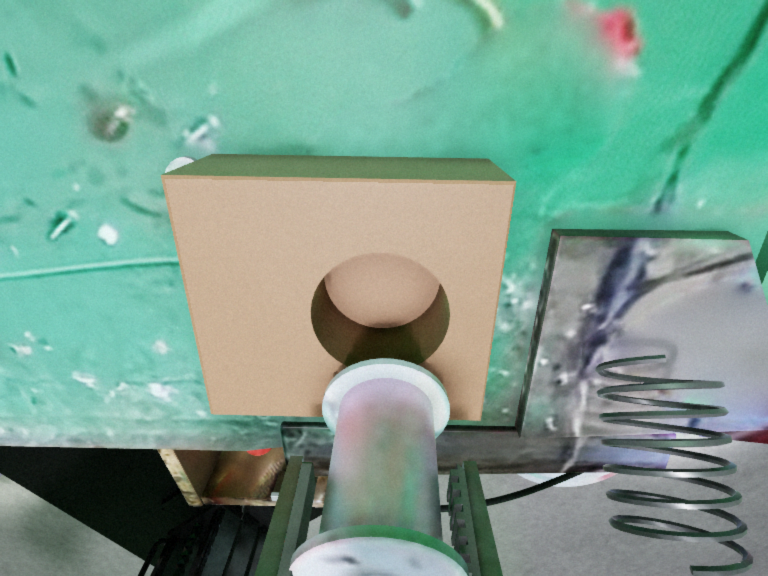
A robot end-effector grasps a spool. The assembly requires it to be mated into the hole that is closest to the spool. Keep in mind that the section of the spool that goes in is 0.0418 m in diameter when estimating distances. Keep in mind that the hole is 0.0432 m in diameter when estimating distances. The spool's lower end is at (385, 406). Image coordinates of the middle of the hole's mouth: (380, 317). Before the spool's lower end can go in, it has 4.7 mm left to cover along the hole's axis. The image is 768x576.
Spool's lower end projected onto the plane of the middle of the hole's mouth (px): (386, 397)

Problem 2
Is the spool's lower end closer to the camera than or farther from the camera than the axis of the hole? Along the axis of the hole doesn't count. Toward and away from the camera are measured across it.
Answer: Farther

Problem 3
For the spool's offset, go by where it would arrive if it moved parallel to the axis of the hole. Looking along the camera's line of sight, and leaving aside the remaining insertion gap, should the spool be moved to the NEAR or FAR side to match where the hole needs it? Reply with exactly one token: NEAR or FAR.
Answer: NEAR

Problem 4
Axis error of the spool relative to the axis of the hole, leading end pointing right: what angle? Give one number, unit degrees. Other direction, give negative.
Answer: 0.4
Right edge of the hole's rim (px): (449, 319)
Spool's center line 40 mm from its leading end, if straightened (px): (383, 517)
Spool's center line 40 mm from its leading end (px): (382, 526)

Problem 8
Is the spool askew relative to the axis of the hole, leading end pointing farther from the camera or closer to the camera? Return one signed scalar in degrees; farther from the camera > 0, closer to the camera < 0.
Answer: -5.2

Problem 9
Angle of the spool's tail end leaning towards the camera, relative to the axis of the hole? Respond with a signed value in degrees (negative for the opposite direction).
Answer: -5.2
